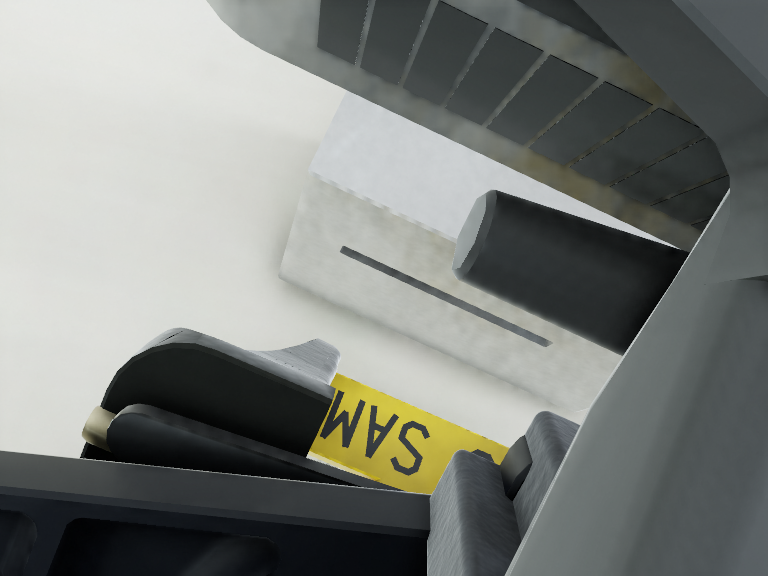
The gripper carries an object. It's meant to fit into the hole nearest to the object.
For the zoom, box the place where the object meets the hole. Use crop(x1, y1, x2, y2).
crop(328, 136, 768, 576)
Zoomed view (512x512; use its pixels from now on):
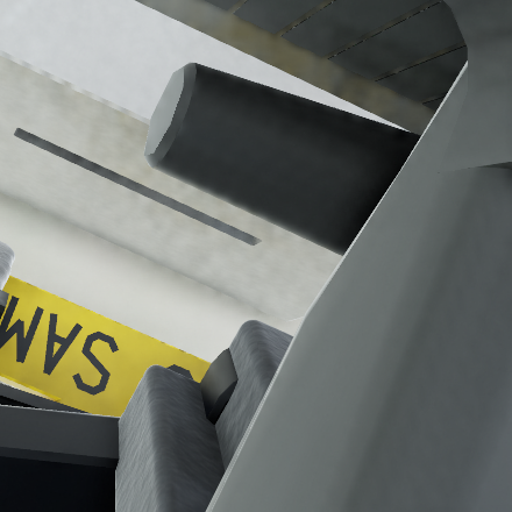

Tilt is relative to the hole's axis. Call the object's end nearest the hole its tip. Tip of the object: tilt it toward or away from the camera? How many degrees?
Toward, 7°

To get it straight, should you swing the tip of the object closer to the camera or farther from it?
closer
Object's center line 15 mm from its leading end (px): (100, 408)

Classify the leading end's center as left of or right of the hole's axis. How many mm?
Right, 7.5 mm

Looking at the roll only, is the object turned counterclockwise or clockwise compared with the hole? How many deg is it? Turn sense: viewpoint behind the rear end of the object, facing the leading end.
Counterclockwise, 1°
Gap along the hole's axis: 26.1 mm
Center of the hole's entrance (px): (137, 187)
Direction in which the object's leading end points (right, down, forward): [0.34, -0.83, 0.44]
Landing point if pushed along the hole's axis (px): (175, 201)
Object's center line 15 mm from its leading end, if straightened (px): (96, 409)
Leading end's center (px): (127, 329)

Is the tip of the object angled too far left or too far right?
Too far left

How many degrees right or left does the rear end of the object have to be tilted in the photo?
2° left.
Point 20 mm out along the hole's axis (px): (99, 283)
